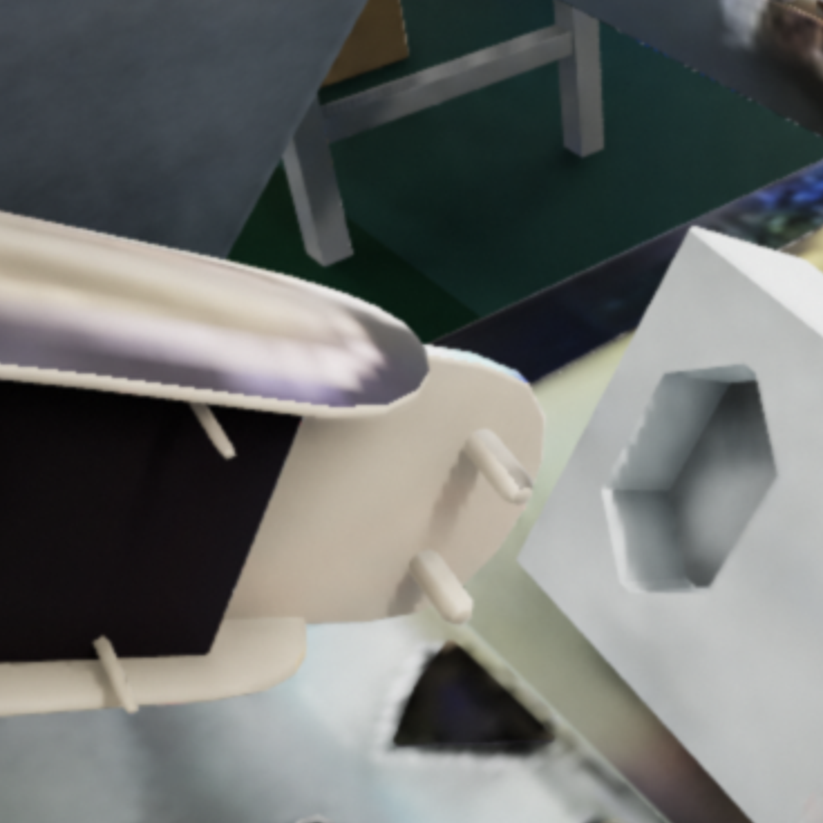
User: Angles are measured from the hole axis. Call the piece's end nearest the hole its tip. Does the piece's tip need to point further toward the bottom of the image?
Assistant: No
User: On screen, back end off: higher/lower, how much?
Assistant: Higher, 2°
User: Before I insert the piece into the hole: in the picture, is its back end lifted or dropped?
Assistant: Lifted
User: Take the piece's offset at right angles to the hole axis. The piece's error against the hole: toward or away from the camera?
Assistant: Away
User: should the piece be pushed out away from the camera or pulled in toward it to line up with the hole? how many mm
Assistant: pulled in toward the camera, 3.4 mm
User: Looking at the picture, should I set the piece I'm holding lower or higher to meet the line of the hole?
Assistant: higher
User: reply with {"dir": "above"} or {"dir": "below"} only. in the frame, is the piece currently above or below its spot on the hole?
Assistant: {"dir": "below"}
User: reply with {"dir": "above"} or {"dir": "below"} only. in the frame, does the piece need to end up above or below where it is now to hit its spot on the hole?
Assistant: {"dir": "above"}
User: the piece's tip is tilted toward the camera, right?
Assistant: yes
